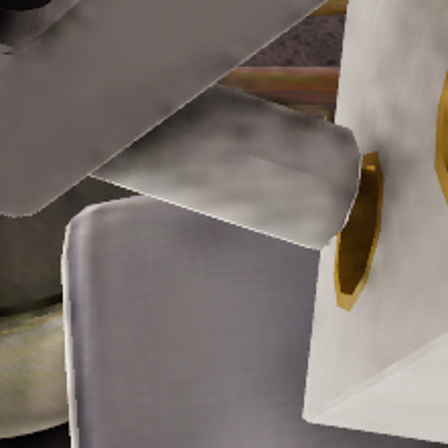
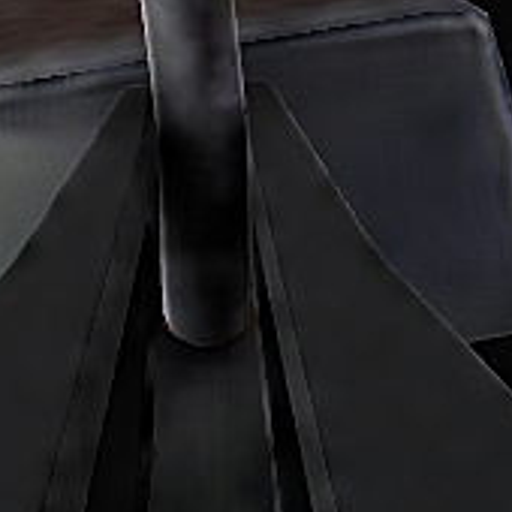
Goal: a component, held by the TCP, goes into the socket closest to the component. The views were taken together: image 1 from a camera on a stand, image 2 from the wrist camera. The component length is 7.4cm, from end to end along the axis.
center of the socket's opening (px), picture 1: (356, 229)
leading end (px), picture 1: (335, 190)
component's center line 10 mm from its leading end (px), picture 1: (230, 156)
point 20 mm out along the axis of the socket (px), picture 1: (136, 185)
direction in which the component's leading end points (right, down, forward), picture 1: [0.89, 0.29, 0.35]
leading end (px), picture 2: (206, 312)
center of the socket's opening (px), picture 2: (202, 308)
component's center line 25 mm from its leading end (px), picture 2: (200, 190)
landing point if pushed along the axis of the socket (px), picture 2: (205, 328)
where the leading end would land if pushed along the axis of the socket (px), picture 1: (368, 197)

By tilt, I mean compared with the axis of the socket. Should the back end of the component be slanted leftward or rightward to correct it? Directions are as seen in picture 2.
It should be slanted rightward.

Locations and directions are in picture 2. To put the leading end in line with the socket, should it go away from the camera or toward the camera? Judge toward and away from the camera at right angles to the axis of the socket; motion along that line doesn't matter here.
away

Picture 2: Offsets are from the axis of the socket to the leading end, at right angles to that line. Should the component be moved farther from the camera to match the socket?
Yes

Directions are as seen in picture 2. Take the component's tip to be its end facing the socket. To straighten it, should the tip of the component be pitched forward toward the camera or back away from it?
The tip should be pitched forward toward the camera.

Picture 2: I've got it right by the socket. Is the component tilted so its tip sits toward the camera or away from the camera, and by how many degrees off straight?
Tip away from the camera, 10°

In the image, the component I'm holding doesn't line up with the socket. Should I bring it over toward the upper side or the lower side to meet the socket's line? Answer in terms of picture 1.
lower

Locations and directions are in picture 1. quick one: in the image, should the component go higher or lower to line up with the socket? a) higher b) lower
b

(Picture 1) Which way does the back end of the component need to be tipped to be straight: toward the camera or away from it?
The back end needs to be tipped away from the camera.
